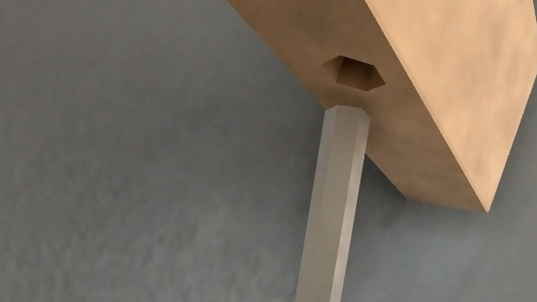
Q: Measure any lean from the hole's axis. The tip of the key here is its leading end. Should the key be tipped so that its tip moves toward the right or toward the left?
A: Its tip should move toward the right.
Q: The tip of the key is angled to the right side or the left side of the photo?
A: It is angled to the left side.
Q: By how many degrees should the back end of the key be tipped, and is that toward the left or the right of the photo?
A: 9°, toward the left.
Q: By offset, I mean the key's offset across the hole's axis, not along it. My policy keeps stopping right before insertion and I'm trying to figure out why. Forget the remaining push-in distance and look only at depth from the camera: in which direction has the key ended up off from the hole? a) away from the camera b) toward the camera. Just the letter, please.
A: a
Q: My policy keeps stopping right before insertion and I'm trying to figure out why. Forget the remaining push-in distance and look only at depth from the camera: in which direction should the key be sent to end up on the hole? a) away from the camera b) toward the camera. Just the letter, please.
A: b
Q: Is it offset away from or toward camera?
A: Away
